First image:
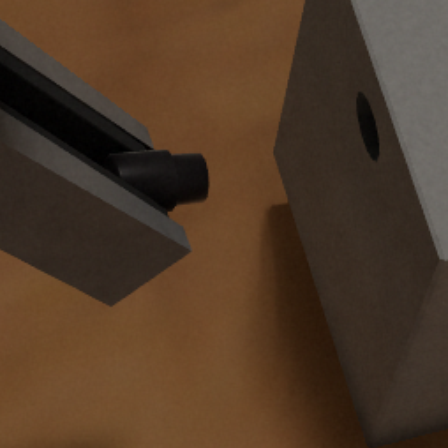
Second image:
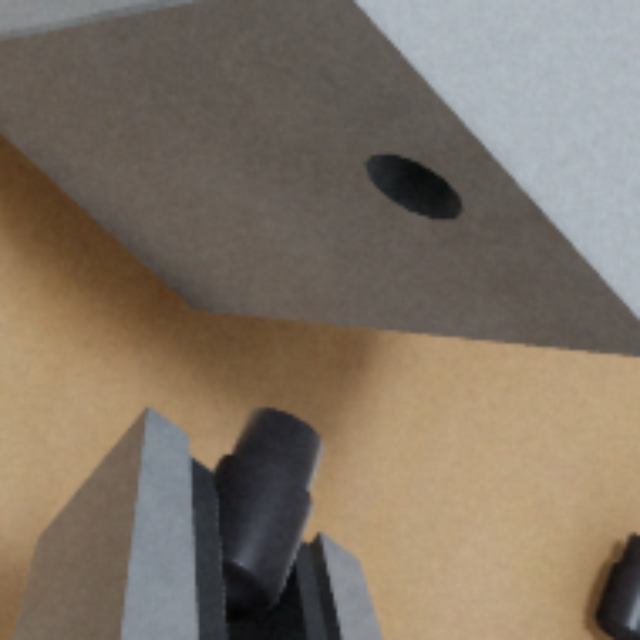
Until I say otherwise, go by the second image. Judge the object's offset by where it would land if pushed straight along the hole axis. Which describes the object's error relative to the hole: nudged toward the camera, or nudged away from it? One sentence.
It's nudged away from the camera.

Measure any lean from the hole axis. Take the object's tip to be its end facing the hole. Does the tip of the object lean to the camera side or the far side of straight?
It leans to the far side, by 12°.

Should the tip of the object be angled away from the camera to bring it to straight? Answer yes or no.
no

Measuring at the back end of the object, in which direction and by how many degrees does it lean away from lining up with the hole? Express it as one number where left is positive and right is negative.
-5°
